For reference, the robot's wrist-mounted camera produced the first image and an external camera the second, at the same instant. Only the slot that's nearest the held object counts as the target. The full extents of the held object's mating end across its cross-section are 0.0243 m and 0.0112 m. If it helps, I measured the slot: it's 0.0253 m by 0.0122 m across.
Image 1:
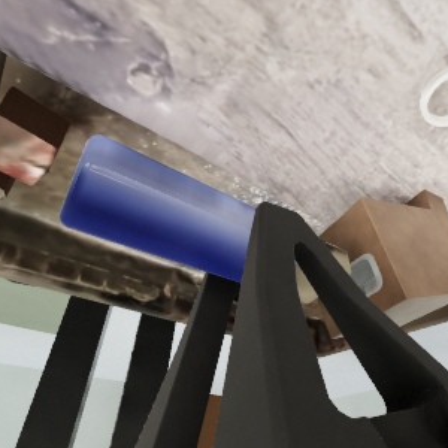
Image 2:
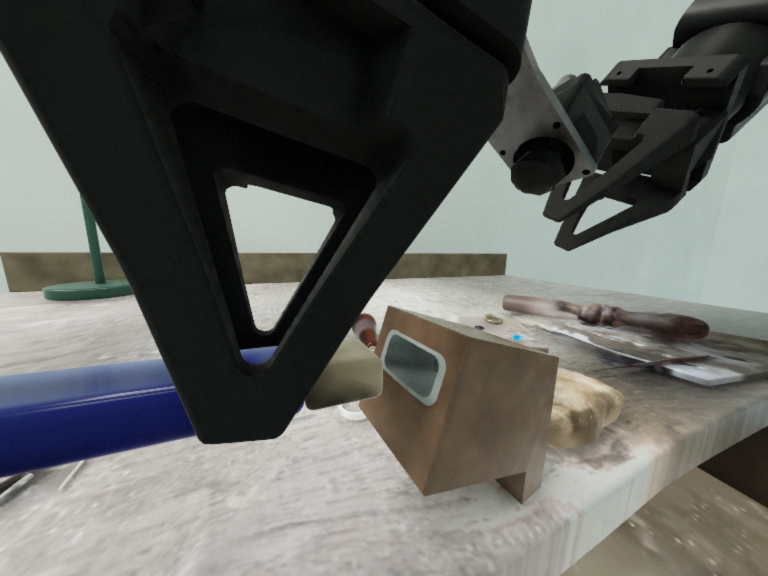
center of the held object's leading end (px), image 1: (327, 278)
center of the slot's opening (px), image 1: (349, 286)
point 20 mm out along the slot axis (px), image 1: (309, 288)
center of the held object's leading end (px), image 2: (370, 364)
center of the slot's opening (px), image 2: (407, 362)
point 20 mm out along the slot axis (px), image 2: (350, 355)
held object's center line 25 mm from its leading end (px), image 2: (277, 377)
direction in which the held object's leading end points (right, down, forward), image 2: [0.92, -0.02, 0.38]
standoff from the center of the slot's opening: 11.9 mm
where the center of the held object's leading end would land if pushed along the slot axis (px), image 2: (401, 367)
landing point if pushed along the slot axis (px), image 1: (350, 277)

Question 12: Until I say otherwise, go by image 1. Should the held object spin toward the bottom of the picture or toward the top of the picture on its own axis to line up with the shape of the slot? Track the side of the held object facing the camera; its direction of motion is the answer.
down

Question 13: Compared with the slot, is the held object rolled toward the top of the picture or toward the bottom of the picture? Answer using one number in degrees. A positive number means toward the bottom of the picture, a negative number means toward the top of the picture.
-4

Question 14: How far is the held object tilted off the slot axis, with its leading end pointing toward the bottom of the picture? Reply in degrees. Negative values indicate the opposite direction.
18

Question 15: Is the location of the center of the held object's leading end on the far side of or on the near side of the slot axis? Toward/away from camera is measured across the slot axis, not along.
near side

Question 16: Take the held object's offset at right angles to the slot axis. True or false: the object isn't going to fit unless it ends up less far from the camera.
False

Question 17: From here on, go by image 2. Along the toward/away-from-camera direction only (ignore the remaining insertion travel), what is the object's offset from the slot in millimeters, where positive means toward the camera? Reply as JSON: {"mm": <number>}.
{"mm": -2.8}

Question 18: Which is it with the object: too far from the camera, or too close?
Too far from the camera, 2.8 mm.

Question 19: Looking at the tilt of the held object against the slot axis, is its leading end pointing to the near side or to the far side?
near side

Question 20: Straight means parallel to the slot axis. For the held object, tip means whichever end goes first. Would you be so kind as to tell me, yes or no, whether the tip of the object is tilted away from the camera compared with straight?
No
